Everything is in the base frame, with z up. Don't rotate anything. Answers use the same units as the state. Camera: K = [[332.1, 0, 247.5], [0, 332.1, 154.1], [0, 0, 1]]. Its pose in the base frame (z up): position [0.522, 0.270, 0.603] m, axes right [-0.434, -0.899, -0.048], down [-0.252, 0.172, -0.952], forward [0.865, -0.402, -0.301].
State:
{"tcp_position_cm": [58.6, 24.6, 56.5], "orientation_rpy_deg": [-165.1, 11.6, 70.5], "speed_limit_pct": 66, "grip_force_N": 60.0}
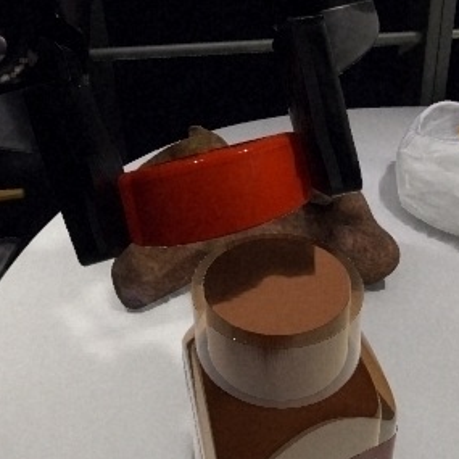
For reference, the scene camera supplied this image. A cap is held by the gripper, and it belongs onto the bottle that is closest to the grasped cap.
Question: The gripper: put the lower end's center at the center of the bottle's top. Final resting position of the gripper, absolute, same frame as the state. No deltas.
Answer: [57.2, 24.0, 55.3]
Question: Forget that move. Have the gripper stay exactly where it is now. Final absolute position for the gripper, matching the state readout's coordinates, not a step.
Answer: [58.6, 24.6, 56.5]
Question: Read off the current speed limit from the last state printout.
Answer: 66%
